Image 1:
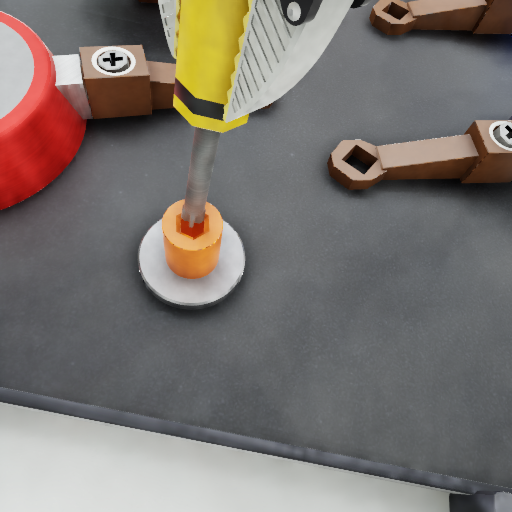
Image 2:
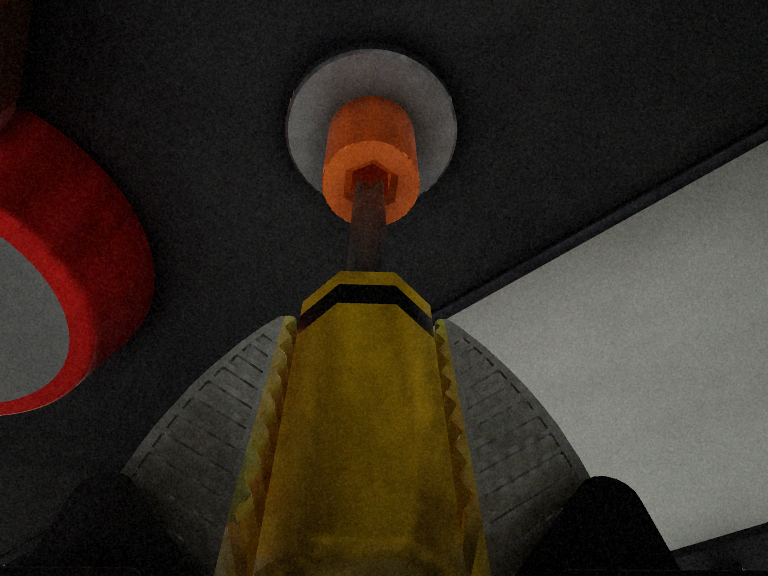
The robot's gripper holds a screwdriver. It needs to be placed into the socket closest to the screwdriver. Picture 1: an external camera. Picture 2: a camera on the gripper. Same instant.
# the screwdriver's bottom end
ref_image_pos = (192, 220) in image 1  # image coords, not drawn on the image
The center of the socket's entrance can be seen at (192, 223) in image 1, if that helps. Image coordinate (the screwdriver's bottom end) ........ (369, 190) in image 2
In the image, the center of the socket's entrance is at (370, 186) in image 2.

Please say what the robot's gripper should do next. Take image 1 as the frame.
Swing the screwdriver's tail end 5.6° to the left and 4.5° toward the viewer, pivoting on its leading end. Then guide it straight in.
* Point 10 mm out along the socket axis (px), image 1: (192, 211)
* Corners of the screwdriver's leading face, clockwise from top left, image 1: (180, 218), (193, 211), (203, 223), (190, 230)
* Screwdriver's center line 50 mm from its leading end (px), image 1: (206, 139)
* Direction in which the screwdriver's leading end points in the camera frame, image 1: [-0.23, 0.51, 0.83]
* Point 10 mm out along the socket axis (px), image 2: (370, 205)
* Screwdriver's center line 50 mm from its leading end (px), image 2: (367, 282)
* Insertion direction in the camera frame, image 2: [-0.01, -0.63, 0.77]
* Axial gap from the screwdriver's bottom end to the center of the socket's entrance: 2 mm
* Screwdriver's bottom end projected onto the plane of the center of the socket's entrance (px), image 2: (369, 186)
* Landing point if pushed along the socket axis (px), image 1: (192, 223)
